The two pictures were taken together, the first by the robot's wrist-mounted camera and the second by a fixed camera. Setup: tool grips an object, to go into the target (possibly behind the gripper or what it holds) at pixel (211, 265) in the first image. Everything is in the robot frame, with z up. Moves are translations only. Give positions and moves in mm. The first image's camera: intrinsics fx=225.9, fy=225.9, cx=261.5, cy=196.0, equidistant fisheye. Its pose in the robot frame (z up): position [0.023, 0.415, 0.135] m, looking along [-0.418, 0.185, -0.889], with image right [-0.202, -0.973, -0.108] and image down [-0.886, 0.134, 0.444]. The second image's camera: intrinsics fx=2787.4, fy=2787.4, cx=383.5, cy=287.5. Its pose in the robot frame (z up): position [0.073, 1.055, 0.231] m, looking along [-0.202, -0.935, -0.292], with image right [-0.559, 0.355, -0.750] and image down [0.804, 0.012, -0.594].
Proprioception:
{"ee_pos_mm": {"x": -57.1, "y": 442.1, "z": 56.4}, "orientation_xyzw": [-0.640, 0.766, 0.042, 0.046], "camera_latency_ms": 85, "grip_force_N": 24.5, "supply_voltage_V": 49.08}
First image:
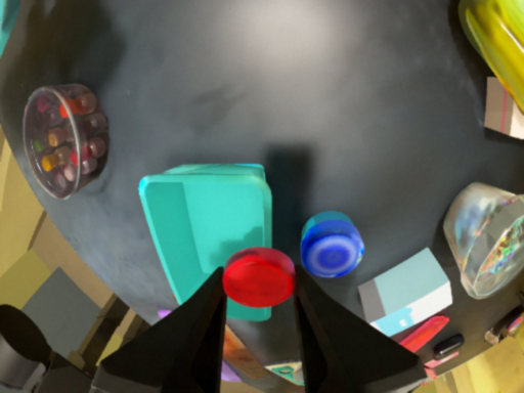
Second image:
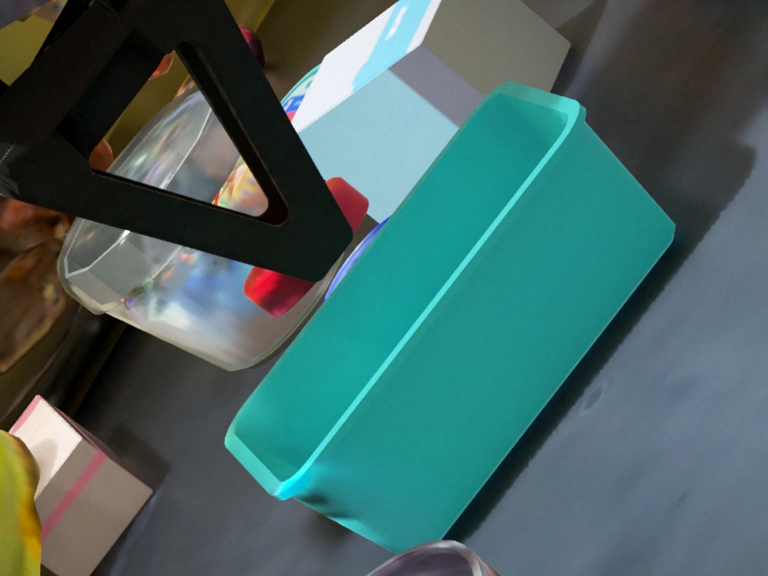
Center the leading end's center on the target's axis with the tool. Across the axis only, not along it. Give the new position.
{"x": -57.8, "y": 471.2, "z": 56.4}

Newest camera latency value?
85 ms

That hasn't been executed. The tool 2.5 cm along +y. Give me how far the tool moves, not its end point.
{"x": 0.0, "y": 25.0, "z": 0.0}
